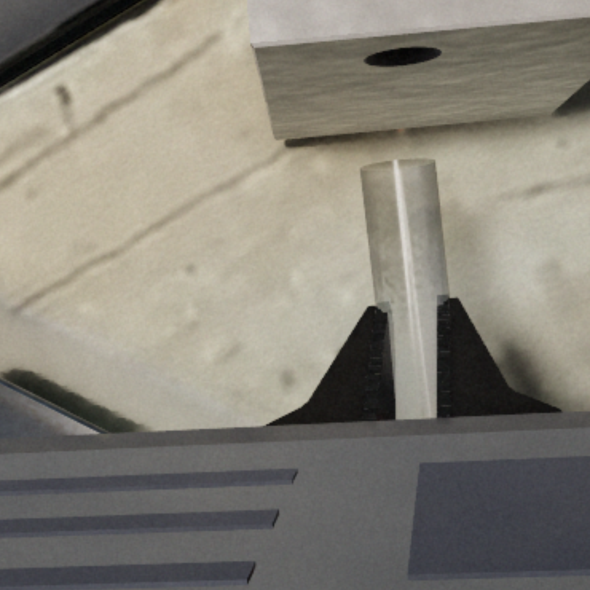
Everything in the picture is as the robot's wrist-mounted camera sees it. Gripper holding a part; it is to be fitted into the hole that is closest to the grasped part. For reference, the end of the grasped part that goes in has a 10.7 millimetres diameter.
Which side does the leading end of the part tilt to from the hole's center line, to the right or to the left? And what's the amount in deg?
0°
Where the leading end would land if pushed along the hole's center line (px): (385, 56)
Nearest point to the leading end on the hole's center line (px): (414, 164)
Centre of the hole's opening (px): (402, 57)
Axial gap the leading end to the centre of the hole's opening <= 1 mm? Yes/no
No
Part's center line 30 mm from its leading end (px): (421, 382)
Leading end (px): (397, 164)
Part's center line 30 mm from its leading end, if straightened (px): (421, 382)
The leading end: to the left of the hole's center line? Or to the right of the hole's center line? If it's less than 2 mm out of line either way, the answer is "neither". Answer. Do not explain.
Left
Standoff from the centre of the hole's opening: 15.9 mm
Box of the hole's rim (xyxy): [363, 46, 441, 66]
